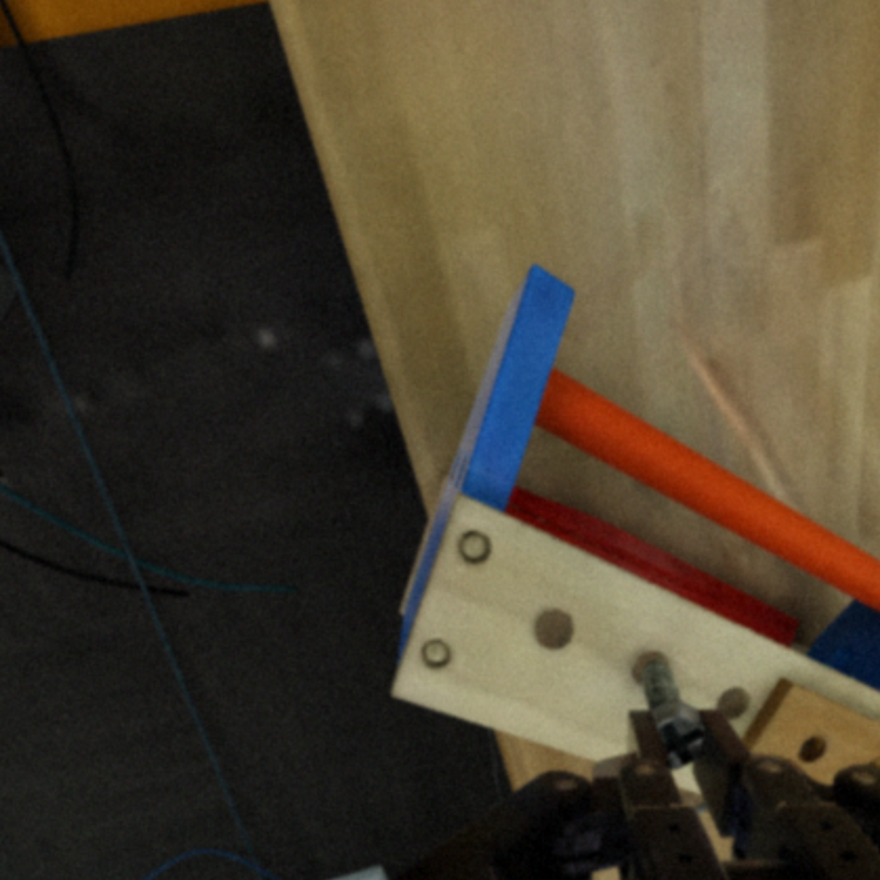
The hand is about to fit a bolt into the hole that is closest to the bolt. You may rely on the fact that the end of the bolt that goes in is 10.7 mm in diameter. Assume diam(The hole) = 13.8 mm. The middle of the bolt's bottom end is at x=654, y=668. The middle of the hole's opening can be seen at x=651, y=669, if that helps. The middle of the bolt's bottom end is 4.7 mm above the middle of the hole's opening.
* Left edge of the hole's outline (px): x=633, y=670
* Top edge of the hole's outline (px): x=652, y=651
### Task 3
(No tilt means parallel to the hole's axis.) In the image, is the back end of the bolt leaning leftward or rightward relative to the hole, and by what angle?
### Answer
Leftward, 12°
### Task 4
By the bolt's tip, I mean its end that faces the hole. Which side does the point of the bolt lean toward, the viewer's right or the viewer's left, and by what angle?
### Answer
The viewer's right, 12°
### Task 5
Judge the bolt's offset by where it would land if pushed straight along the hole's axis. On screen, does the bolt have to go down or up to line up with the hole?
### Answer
Down
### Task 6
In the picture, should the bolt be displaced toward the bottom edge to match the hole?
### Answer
Yes
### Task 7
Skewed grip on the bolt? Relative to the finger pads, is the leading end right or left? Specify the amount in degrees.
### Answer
0 degrees
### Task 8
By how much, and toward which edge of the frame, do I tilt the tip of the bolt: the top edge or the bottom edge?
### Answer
5° toward the bottom edge
